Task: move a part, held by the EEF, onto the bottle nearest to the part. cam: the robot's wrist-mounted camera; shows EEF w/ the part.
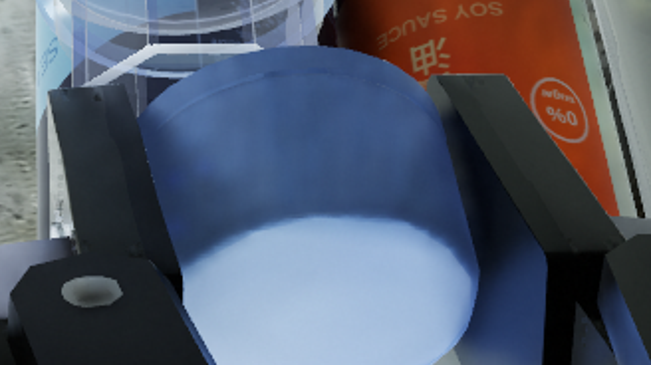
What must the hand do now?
Swing the part's tail end 4° left and 5° farther from the camera, pivoting on its leading end. Shift the part 8 mm left and 2 mm closer to the camera. Then push it straight on.
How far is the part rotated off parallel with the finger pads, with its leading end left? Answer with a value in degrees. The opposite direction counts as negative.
-1
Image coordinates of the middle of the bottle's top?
[195, 120]
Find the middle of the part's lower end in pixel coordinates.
[280, 157]
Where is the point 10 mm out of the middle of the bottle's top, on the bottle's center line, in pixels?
[201, 209]
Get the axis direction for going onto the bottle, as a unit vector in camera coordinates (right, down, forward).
[0.02, -0.78, 0.62]
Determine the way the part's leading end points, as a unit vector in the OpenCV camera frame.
[-0.03, -0.71, 0.70]
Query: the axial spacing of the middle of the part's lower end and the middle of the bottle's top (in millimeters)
4
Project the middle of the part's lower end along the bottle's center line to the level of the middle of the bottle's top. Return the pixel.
[276, 125]
